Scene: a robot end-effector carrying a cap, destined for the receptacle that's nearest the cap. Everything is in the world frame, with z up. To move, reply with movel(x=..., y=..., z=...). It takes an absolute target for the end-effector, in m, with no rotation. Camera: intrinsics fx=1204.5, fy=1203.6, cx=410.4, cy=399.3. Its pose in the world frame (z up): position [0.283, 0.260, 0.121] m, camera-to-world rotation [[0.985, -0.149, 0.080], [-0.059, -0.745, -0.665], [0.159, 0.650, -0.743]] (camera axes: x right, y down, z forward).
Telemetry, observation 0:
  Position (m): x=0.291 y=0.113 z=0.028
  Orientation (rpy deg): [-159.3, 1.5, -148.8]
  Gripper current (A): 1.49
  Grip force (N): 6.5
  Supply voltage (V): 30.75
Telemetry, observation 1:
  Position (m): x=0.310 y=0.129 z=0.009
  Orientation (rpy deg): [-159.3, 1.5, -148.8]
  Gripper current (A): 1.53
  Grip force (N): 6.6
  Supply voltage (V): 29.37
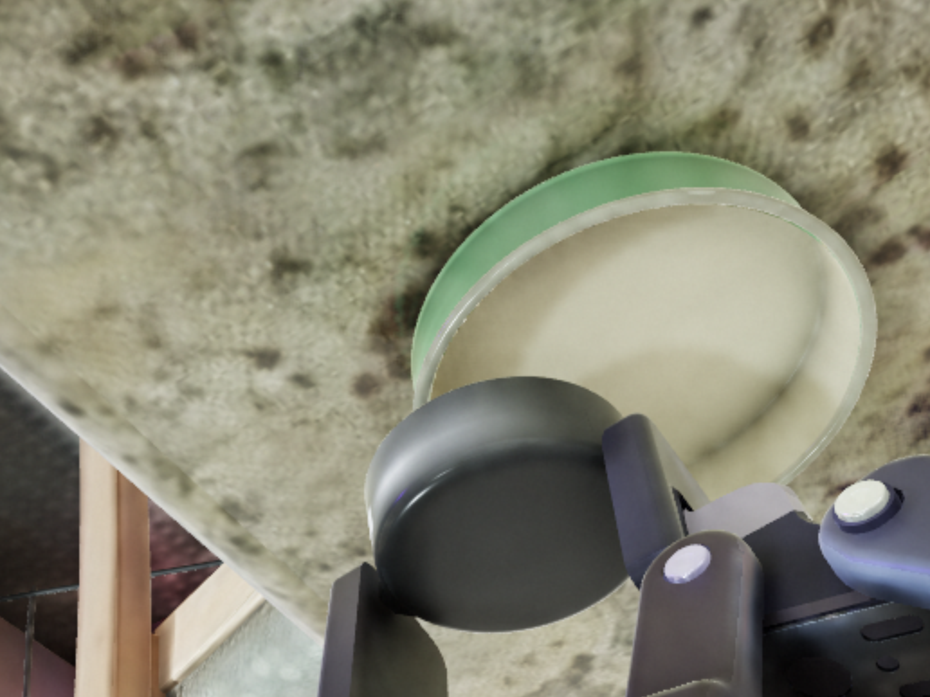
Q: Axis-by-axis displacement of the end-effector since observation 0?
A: x=0.019 y=0.016 z=-0.019
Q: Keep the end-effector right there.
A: movel(x=0.310, y=0.129, z=0.009)
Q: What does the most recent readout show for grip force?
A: 6.6 N
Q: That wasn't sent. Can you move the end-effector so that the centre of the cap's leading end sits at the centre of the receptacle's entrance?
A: movel(x=0.336, y=0.128, z=-0.003)
